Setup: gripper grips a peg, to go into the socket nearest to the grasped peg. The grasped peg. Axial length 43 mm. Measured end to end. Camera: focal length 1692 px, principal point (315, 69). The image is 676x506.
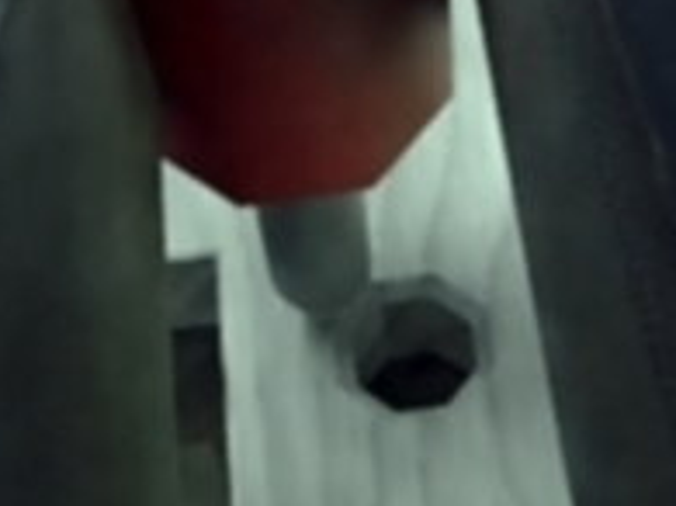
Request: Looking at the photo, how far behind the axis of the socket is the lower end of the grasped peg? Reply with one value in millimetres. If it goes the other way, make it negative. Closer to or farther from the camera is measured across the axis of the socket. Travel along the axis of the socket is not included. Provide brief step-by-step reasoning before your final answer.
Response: Leading end at (325, 298), socket at (412, 345)
Gap along the axis ≈ 0.3 mm
Pushed straight in, it lands at (326, 300)
Its miss has a component of 57.8 px away from the viewer
Scale that way ≈ 15.16 px/mm
Offset = 57.8 / 15.16 = 3.8 mm
Answer: 3.8

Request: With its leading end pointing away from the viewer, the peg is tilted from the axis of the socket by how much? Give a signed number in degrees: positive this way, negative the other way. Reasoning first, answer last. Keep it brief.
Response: If it were straight, the peg would be seen about 30° from end-on
It's seen about 29° from end-on
Its back end leans 30 - 29 = 1° toward the viewer, so its leading end points away from the viewer
Answer: 1

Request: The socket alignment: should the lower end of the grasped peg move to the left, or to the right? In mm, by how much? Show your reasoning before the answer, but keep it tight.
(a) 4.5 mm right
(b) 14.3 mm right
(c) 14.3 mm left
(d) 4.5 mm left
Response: Leading end at (325, 298), socket at (412, 345)
Gap along the axis ≈ 0.3 mm
Pushed straight in, it lands at (326, 300)
Its miss has a component of 77.9 px to the left
Scale that way ≈ 17.13 px/mm
Offset = 77.9 / 17.13 = 4.5 mm
Answer: a

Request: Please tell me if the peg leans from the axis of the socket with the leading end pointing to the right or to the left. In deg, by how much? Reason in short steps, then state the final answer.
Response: Leading end at (325, 298)
20 mm back along its center line: (294, 105)
If it were straight, that would be at (286, 99)
The difference has a component of 7.5 px to the right
At about 20.2 px/mm, that's 7.5 / 20.2 = 0.4 mm
Its back end leans asin(0.4 / 20) = 1° that way, so its leading end points to the left
Answer: 1° left
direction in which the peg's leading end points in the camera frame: [0.08, 0.59, 0.81]
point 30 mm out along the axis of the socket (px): (372, 20)
